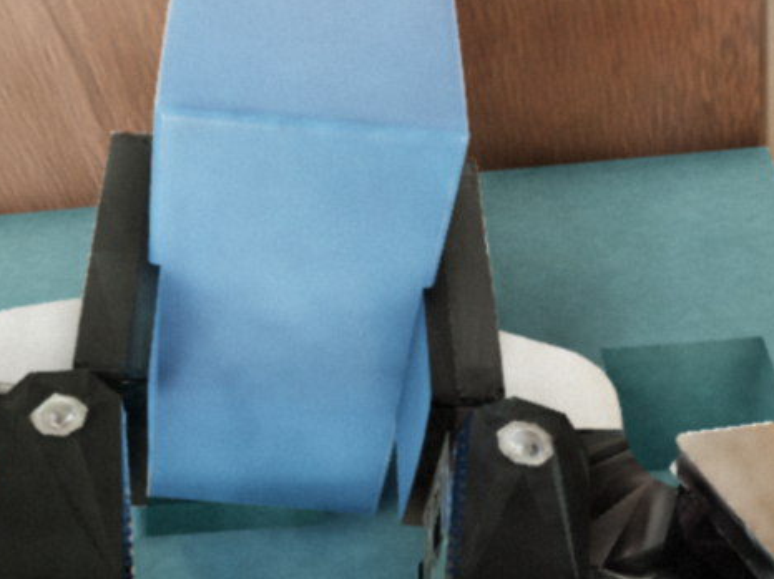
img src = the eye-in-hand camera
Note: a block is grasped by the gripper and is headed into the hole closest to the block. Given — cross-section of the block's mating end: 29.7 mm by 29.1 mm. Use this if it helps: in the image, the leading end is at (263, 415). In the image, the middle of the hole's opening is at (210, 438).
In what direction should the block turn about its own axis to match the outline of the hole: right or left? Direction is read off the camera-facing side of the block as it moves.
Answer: Right
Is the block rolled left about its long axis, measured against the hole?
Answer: Yes
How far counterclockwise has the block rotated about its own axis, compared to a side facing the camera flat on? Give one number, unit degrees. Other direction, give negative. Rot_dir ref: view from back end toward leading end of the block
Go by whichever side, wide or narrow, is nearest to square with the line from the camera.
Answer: 3.3
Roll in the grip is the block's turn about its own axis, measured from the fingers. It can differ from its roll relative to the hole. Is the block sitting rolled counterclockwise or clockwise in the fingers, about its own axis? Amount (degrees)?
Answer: Clockwise, 0.7°
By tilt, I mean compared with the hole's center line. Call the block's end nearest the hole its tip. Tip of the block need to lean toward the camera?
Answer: Yes
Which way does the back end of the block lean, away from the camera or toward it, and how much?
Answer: Toward the camera, 4.1 degrees.
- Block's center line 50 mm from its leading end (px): (301, 109)
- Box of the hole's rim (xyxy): [88, 346, 328, 540]
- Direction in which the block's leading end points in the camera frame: [-0.07, 0.69, 0.72]
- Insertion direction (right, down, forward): [0.12, 0.71, 0.69]
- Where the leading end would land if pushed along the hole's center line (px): (265, 430)
